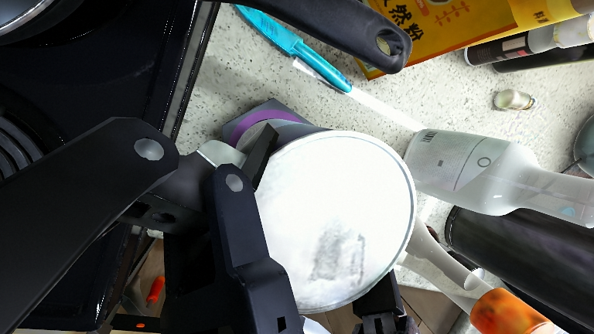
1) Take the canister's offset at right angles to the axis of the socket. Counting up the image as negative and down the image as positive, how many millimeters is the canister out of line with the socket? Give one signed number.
-3.9 mm

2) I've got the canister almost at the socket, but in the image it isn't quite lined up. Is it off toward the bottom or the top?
top

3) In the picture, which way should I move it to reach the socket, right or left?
right

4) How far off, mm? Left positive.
3.7 mm

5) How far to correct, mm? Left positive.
-3.7 mm
